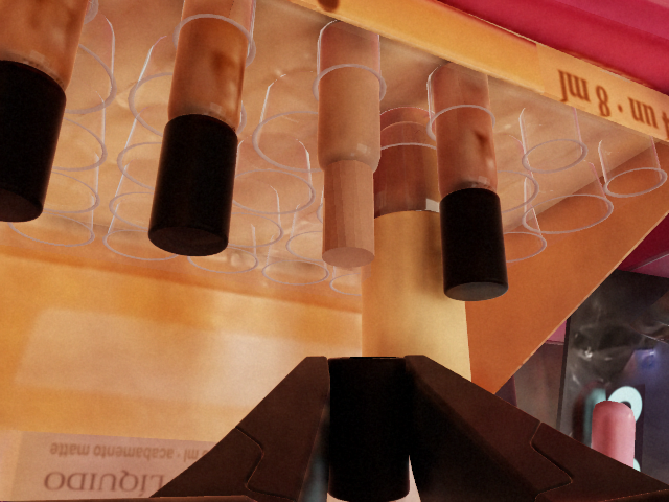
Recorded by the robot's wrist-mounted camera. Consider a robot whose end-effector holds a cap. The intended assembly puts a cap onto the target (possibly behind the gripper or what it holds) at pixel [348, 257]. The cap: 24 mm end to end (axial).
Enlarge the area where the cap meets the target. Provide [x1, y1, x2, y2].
[240, 122, 620, 502]
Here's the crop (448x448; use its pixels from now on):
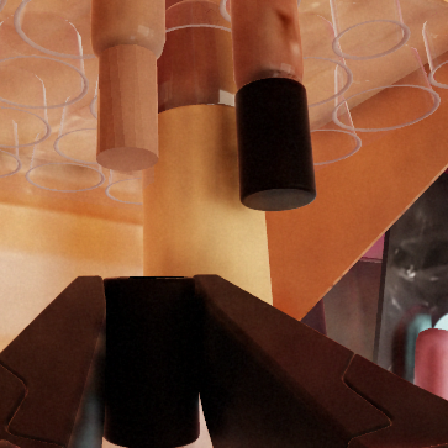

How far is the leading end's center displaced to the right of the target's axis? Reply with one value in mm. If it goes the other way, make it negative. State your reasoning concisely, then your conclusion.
Leading end at [148, 277], target at [127, 159]
Gap along the axis ≈ 22.0 mm
Pushed straight on, it lands at [147, 149]
Its miss has a component of 20.1 px to the right
Scale that way ≈ 5.77 px/mm
Offset = 20.1 / 5.77 = 3.5 mm
=> +3.5

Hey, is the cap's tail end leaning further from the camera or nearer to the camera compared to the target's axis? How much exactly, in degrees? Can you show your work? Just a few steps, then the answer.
If it were straight, the cap would be seen about 77° from end-on
It's seen about 91° from end-on
Its tail end leans 91 - 77 = 14° further from the camera, so its leading end points nearer to the camera
=> further, 14°

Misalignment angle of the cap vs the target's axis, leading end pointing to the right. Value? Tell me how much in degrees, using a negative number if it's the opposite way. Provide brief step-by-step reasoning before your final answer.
Leading end at [148, 277]
20 mm back along its center line: [151, 410]
If it were straight, that would be at [150, 413]
The difference has a component of 1.7 px to the right
At about 6.74 px/mm, that's 1.7 / 6.74 = 0.3 mm
Its tail end leans asin(0.3 / 20) = 1° that way, so its leading end points to the left
=> -1

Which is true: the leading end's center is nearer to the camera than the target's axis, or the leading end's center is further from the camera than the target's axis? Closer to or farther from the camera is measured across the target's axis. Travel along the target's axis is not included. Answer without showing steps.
nearer

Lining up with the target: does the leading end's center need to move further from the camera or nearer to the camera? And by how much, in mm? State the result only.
further, 4.4 mm
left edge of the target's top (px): [95, 159]
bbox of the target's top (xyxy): [95, 146, 158, 171]
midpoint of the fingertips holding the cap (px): [140, 307]
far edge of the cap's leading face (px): [147, 276]
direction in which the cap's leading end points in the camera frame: [-0.01, -0.99, 0.16]
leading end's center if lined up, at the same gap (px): [126, 283]
